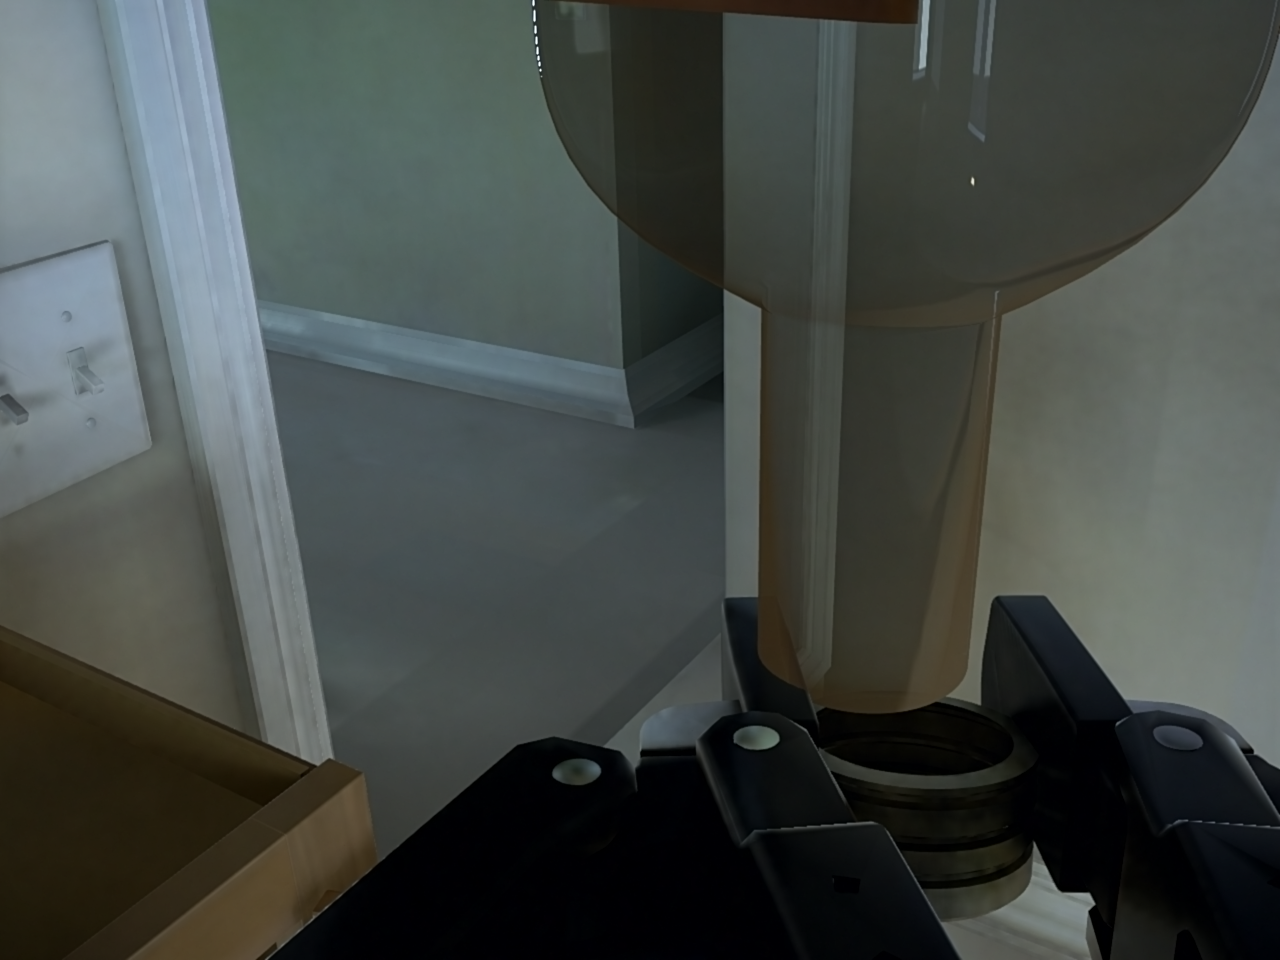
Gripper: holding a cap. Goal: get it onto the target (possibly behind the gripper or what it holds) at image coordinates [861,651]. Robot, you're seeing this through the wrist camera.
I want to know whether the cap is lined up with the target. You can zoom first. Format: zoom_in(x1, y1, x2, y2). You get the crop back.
zoom_in(640, 380, 1220, 960)
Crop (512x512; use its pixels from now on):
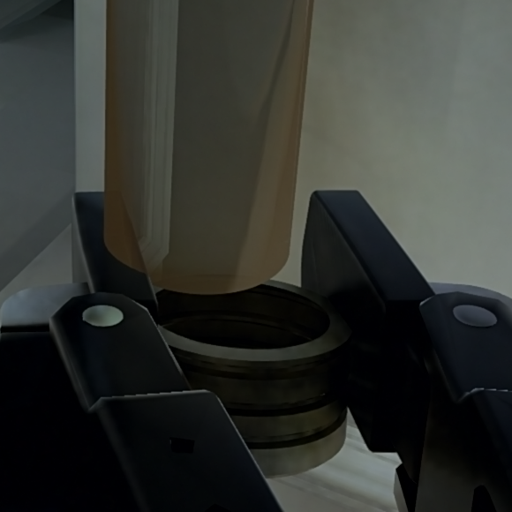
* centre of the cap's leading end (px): (236, 311)
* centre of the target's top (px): (195, 239)
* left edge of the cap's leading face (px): (125, 302)
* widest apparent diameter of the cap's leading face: 228 px
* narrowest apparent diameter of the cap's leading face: 84 px
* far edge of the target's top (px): (200, 192)
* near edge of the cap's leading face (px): (235, 358)
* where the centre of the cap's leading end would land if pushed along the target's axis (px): (241, 245)
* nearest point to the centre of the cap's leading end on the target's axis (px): (191, 305)
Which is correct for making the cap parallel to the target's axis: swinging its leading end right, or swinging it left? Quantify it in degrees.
1 degree right
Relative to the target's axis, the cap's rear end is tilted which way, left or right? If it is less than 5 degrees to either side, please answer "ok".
ok
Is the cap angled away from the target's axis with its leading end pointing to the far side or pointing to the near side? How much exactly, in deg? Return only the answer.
15 degrees to the far side
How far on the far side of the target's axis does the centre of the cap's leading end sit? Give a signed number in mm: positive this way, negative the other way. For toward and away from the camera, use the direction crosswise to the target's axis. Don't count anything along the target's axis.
-0.5
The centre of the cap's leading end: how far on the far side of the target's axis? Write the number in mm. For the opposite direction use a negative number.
-0.5
